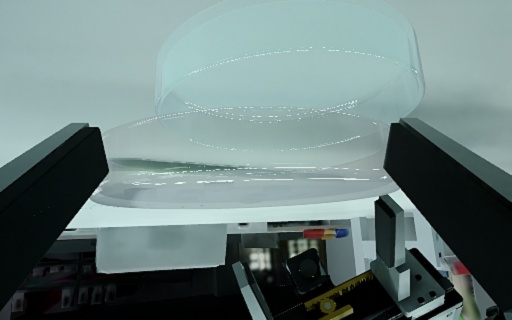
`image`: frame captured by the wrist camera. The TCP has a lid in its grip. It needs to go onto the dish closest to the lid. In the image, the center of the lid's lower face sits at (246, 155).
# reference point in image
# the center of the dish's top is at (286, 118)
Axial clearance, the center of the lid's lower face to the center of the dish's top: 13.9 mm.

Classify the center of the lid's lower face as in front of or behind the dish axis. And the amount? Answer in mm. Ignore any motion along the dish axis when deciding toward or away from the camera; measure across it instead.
1.6 mm in front
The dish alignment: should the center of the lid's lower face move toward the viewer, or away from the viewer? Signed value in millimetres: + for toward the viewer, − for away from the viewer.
-1.6
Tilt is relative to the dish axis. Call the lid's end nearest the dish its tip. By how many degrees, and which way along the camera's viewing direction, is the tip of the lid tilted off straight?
2° toward the camera
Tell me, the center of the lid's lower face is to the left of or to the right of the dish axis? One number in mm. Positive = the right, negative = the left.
-16.0
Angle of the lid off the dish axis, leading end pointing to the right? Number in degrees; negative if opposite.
1
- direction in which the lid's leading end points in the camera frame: [-0.04, -0.98, 0.19]
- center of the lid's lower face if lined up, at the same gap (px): (288, 153)
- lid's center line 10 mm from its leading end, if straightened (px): (247, 181)
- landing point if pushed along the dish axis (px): (244, 120)
